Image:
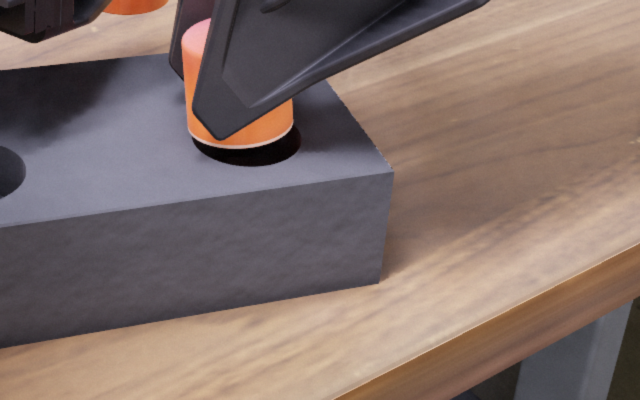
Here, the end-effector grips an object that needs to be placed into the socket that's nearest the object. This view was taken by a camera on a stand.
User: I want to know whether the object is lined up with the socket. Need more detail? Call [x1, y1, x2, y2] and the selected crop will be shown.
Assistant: [130, 0, 350, 220]
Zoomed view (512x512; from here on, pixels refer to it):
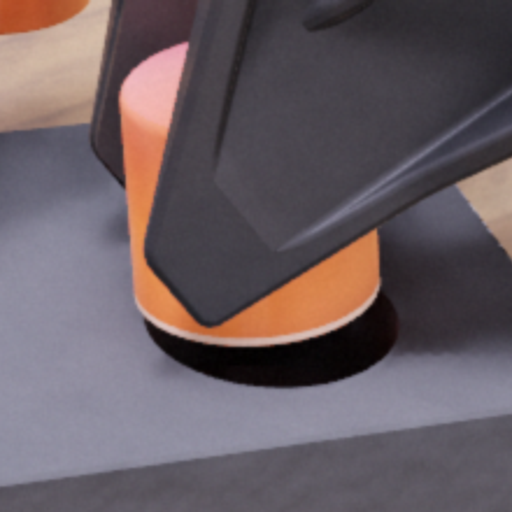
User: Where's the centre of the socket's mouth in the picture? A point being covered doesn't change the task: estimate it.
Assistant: [271, 317]
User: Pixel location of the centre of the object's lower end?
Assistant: [257, 287]
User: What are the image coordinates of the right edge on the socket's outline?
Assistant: [399, 326]
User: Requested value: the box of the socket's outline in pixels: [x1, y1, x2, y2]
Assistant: [143, 251, 398, 388]
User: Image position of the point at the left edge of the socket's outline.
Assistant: [143, 309]
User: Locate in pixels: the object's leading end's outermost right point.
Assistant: [379, 283]
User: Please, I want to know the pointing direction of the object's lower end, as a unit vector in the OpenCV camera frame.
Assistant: [0.03, 0.85, 0.52]
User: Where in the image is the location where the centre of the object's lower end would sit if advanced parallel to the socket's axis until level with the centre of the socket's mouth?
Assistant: [256, 302]
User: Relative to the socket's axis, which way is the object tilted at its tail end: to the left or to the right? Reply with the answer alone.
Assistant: left
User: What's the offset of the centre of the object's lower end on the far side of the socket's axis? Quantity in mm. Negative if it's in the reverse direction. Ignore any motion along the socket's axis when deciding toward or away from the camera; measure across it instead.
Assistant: 3
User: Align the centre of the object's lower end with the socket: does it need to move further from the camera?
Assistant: no
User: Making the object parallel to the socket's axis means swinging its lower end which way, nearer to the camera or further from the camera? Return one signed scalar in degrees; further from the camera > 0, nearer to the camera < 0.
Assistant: 3
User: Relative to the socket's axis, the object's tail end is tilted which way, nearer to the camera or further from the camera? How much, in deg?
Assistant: 3 degrees further
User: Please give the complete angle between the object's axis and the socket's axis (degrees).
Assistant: 7
